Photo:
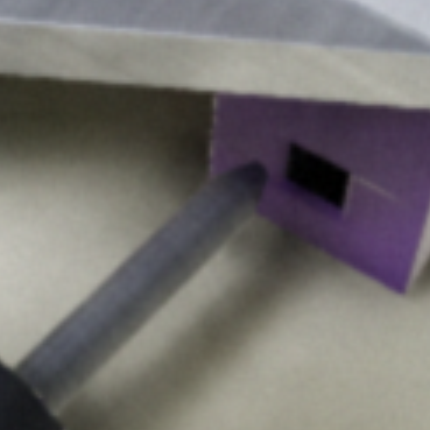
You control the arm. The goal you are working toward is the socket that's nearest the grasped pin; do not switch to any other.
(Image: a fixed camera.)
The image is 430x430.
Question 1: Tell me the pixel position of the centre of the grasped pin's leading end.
[261, 168]

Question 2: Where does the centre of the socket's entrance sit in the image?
[314, 179]

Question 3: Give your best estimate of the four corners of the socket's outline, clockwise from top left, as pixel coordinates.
[287, 142], [347, 173], [340, 214], [282, 184]

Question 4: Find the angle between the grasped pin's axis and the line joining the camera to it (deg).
64°

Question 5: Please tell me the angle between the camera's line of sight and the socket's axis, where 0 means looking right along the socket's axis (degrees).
57°

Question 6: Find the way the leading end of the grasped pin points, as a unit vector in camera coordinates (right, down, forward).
[0.68, -0.58, 0.46]

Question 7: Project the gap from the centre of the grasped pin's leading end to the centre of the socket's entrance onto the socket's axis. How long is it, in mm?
3.8 mm

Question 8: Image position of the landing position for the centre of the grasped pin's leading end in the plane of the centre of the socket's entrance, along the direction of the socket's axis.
[284, 140]

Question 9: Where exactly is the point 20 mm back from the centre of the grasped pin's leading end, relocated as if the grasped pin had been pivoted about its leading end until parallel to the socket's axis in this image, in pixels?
[129, 334]

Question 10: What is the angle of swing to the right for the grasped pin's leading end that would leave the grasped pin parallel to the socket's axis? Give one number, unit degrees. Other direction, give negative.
-6

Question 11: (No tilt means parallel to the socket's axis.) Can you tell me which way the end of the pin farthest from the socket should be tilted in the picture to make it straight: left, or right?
Right

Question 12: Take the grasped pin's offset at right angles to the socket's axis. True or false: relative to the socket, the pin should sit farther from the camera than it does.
True

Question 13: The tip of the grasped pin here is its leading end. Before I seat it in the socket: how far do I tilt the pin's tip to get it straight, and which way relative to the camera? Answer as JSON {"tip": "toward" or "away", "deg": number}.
{"tip": "away", "deg": 6}

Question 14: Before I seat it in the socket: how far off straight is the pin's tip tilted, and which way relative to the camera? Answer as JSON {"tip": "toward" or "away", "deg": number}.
{"tip": "toward", "deg": 6}
